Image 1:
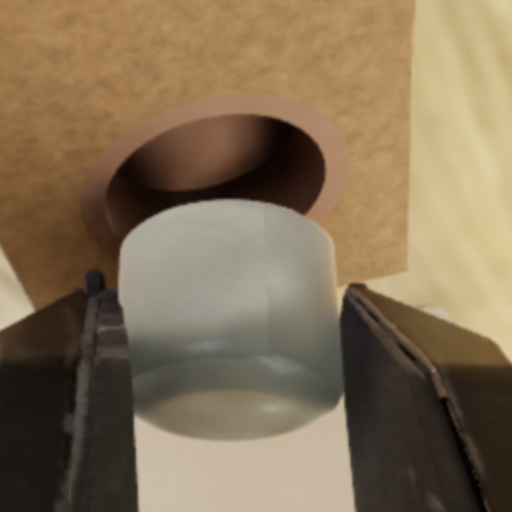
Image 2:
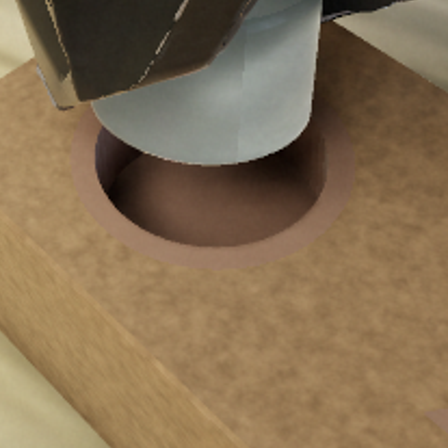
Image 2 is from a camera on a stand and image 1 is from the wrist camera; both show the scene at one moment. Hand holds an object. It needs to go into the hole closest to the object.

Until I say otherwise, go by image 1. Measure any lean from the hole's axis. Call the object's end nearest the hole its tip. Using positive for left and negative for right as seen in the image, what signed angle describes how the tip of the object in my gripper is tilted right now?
-11°

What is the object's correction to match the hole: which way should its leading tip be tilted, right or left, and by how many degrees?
Left, 11 degrees

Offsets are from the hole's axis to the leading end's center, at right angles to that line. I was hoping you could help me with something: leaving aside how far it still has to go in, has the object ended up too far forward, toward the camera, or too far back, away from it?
back

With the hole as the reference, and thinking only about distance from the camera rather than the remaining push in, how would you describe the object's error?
Further from the camera than the target

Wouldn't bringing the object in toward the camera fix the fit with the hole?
Yes

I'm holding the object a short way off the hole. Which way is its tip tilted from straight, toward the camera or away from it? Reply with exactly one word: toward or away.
toward
